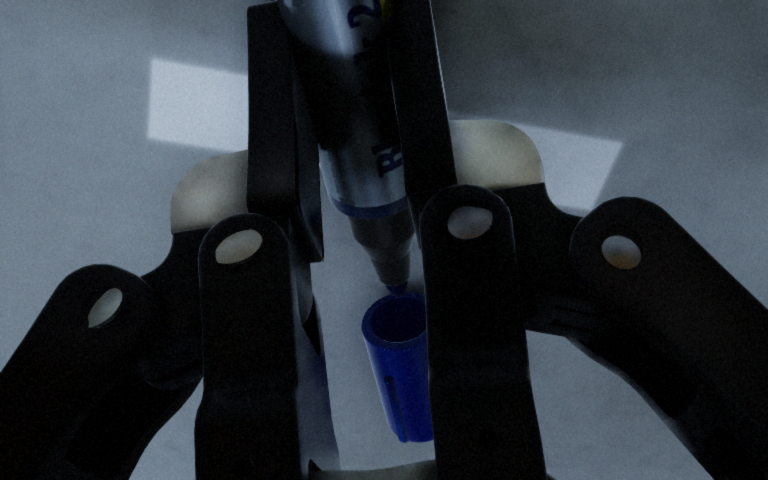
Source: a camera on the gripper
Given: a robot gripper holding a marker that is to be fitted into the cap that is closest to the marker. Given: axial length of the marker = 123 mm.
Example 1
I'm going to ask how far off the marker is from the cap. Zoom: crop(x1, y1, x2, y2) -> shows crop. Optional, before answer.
crop(260, 150, 490, 380)
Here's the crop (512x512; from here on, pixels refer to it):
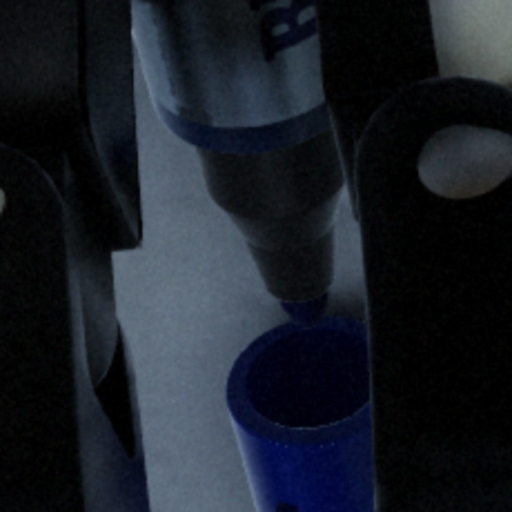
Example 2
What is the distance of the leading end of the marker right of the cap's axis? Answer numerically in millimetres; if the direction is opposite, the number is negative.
+0.7
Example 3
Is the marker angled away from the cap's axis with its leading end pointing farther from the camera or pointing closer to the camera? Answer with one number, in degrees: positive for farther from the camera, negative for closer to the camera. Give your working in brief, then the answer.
If it were straight, the marker would be seen about 47° from end-on
It's seen about 42° from end-on
Its rear end leans 47 - 42 = 5° closer to the camera, so its leading end points farther from the camera
Answer: +5
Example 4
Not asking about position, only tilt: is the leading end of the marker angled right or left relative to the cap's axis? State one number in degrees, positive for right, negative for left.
0
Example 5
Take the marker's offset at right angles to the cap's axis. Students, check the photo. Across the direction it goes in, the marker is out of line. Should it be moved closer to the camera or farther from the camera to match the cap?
Farther
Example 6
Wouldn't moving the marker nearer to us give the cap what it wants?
No
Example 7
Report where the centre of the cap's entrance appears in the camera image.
[313, 377]
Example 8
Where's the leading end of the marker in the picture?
[309, 324]
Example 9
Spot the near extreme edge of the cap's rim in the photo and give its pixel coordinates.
[323, 426]
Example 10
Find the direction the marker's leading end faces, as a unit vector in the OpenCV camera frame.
[0.15, 0.70, 0.70]
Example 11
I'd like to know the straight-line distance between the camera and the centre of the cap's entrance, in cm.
18.9 cm
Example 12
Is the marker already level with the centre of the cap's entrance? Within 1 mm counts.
No
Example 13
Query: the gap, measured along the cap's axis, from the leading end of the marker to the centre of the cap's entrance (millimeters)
9.2 mm
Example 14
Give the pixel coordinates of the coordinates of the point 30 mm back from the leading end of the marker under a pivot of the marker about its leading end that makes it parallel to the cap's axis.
[255, 71]
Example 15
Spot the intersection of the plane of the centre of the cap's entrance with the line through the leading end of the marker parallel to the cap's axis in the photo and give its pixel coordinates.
[323, 392]
